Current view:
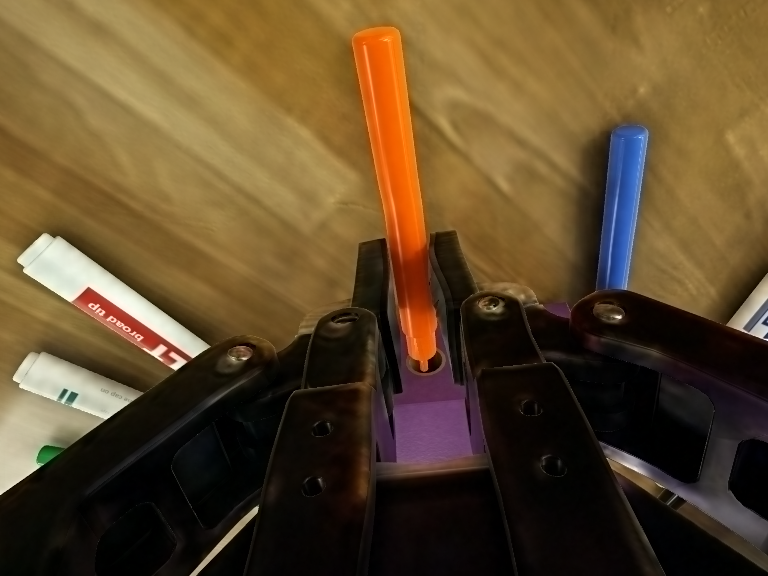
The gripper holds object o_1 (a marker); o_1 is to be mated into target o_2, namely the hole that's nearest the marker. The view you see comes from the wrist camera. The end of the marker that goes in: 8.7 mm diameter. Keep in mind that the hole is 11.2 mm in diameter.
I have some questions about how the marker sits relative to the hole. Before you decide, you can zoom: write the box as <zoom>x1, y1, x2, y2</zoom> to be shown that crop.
<zoom>360, 290, 510, 440</zoom>
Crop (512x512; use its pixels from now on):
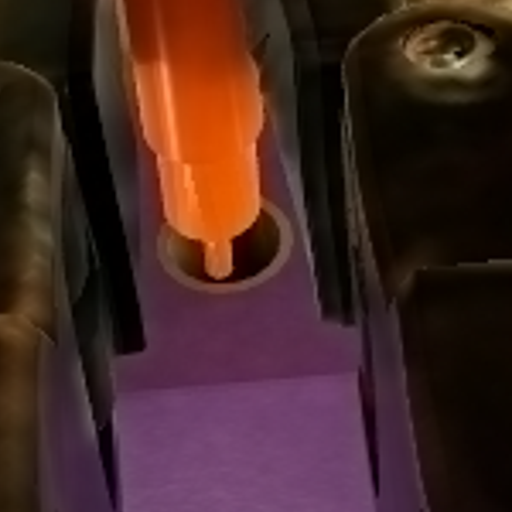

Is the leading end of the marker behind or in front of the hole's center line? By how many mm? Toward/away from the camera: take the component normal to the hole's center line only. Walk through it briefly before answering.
Leading end at [220, 274], hole at [224, 240]
Gap along the axis ≈ 5.1 mm
Pushed straight in, it lands at [226, 309]
Its miss has a component of 68.4 px toward the viewer
Scale that way ≈ 7.82 px/mm
Offset = 68.4 / 7.82 = 8.7 mm
=> 8.7 mm in front

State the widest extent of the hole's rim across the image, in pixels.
113

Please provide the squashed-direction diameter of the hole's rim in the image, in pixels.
83

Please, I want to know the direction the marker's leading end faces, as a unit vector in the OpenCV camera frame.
[0.15, 0.76, 0.63]

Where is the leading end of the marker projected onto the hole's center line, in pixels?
[219, 205]
